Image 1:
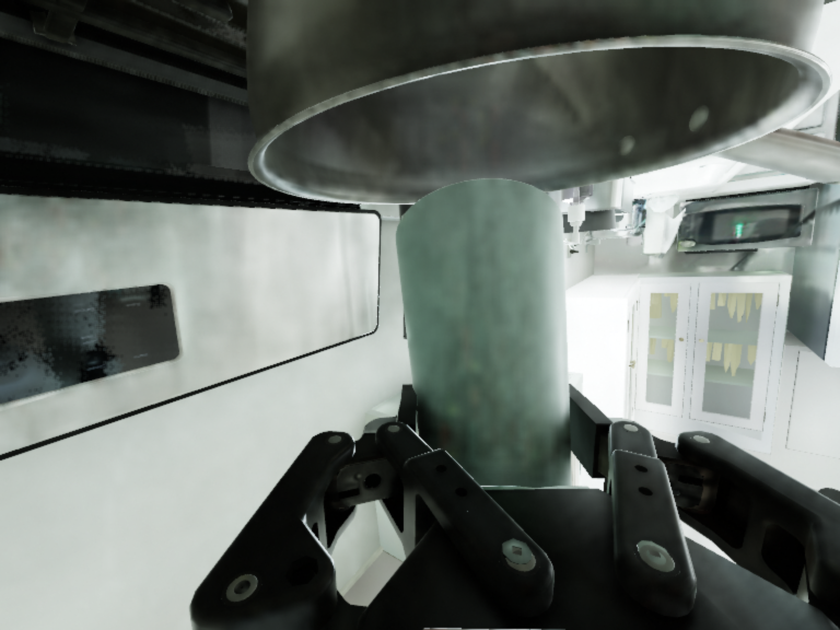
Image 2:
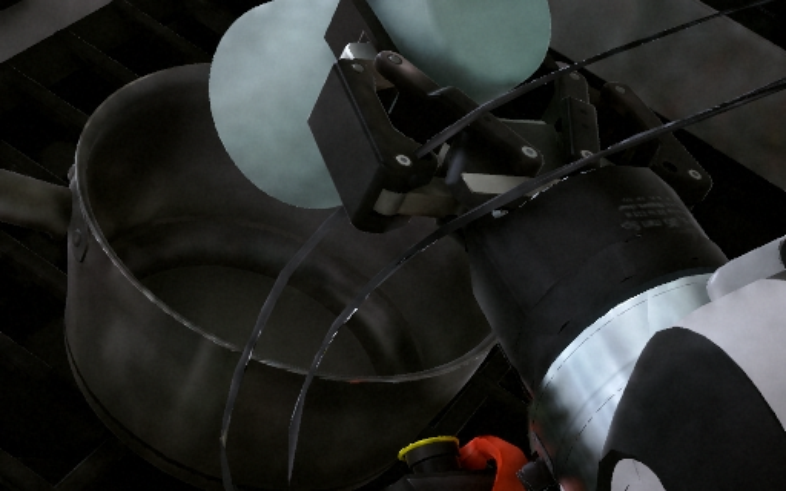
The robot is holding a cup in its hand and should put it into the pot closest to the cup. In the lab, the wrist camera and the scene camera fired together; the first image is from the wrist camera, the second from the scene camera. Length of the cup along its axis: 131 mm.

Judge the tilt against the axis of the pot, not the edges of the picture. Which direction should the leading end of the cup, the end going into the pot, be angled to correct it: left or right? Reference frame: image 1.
right
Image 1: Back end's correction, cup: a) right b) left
b
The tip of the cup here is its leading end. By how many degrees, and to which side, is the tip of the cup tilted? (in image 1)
2° to the left
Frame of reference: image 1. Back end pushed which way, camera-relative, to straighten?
Away from the camera.
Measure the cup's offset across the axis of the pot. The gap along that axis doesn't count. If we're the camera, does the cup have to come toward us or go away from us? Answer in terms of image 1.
toward us
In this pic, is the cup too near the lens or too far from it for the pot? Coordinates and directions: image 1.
Too far
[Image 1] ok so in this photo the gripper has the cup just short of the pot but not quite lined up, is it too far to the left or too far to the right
too far to the left
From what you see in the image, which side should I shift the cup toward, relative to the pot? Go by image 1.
The right
